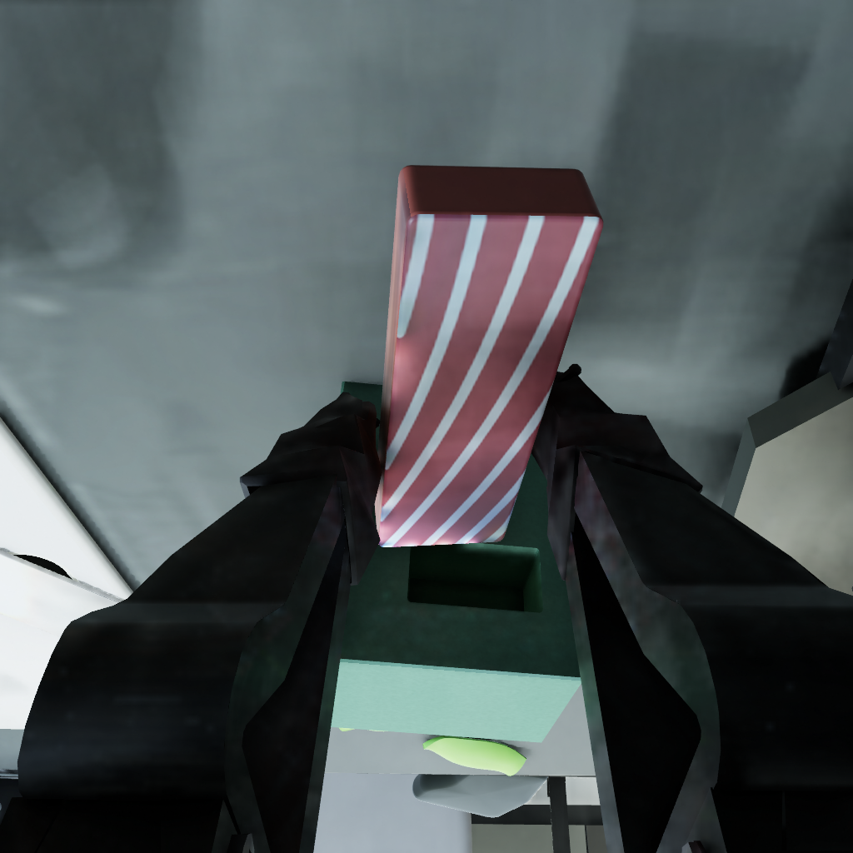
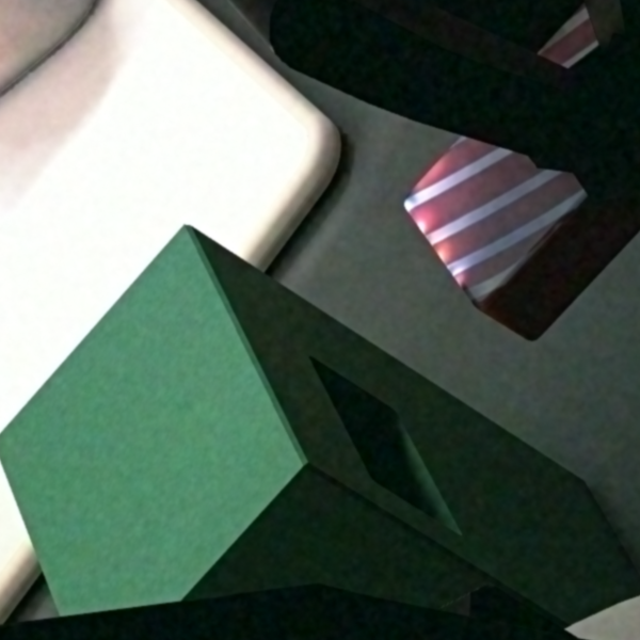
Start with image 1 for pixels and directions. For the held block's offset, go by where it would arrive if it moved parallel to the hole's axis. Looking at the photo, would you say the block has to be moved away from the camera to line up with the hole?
Yes
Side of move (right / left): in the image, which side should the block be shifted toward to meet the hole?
Right
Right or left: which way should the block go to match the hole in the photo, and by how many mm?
Right, 10.4 mm
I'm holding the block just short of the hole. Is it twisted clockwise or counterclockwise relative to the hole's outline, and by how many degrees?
Counterclockwise, 9 degrees.
